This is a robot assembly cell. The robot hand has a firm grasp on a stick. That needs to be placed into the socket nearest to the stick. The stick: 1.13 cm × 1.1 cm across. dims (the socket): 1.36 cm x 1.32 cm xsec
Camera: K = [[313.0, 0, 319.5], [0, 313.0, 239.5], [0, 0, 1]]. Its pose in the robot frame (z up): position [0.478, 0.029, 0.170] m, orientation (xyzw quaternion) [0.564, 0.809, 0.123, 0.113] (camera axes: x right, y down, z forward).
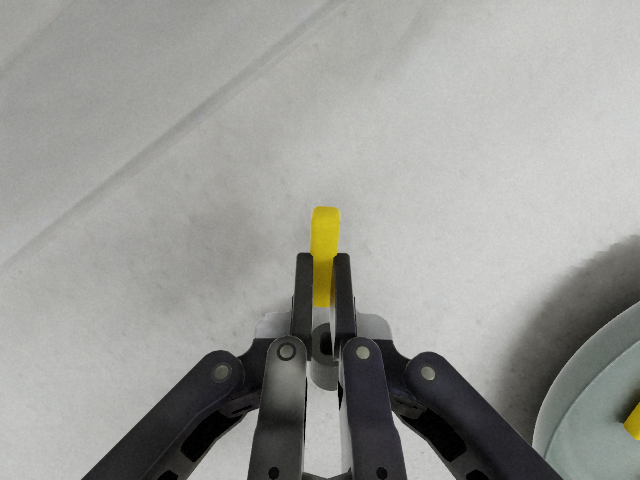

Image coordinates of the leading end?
(321, 300)

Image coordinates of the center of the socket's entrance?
(332, 343)

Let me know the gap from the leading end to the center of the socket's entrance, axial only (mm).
28.6 mm

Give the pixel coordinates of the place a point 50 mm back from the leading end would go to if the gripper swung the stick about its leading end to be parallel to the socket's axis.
(322, 216)

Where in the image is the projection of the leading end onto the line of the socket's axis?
(335, 310)

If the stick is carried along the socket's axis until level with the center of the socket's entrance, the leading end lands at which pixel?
(320, 333)

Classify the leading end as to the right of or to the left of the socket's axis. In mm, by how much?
left, 6.8 mm

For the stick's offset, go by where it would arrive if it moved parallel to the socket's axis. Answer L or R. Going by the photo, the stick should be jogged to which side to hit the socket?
R

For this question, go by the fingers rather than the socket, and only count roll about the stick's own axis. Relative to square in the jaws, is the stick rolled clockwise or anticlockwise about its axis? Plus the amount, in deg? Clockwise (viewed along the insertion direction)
clockwise, 4 degrees

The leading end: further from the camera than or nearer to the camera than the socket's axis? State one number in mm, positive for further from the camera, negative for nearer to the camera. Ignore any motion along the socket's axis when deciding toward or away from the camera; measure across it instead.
+5.5

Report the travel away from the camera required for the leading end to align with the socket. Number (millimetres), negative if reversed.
-5.5

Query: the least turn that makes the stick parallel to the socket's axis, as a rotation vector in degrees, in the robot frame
[1, -1, 1]

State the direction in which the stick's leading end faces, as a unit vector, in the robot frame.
[0.88, 0.26, -0.39]

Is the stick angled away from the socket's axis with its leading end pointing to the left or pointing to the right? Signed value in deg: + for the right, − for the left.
-1

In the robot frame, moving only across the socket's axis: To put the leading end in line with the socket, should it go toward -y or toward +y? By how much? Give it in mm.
+y, 7.1 mm

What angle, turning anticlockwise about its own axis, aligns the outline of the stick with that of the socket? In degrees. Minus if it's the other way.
+1
